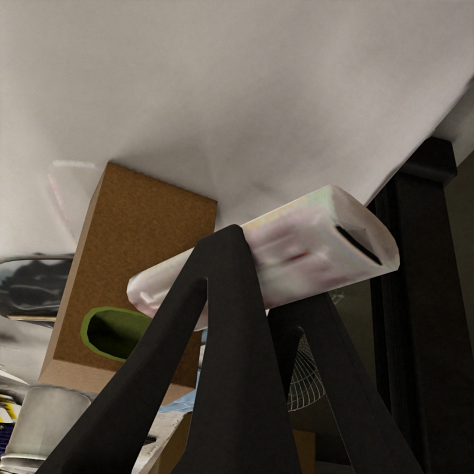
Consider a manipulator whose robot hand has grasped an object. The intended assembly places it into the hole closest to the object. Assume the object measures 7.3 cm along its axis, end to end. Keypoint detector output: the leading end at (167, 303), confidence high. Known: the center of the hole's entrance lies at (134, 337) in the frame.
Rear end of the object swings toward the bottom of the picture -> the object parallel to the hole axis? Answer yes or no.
No
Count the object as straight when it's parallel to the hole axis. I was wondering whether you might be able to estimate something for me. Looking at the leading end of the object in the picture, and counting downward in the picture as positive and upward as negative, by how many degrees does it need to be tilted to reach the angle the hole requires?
+2°
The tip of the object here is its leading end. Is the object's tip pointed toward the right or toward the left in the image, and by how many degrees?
Toward the left, 18°
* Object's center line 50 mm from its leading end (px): (287, 258)
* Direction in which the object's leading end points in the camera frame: [-0.71, 0.32, 0.63]
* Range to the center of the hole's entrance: 19.5 cm
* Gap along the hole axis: 36.5 mm
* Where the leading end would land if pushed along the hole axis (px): (133, 337)
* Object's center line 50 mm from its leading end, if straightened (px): (238, 233)
